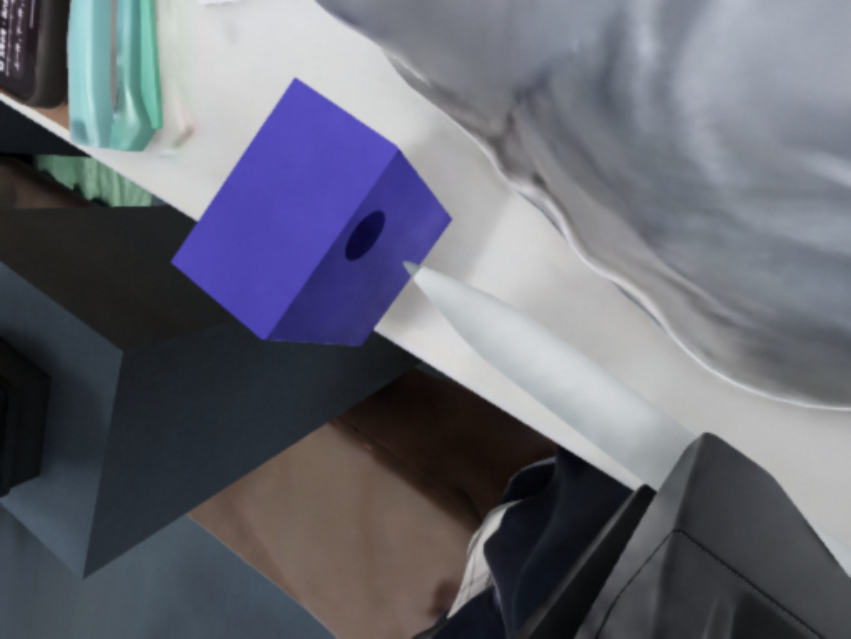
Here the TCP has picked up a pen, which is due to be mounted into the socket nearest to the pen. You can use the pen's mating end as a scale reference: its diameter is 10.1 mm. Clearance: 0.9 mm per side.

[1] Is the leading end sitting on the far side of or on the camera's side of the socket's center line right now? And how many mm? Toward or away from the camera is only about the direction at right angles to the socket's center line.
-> Camera's side, 11.8 mm

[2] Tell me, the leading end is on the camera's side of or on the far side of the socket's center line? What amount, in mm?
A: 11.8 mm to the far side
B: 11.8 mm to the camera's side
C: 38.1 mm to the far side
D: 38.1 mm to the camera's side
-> B

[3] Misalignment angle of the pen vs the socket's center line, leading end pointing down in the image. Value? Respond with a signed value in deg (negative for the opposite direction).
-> 0
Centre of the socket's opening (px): x=365, y=236
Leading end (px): x=403, y=262
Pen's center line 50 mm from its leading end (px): x=652, y=447
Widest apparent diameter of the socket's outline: 60 px
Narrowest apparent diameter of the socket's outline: 24 px
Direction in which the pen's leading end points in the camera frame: [-0.77, -0.59, 0.23]
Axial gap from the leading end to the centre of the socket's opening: 13.9 mm
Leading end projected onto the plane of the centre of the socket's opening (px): x=345, y=218
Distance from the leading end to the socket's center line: 11.8 mm
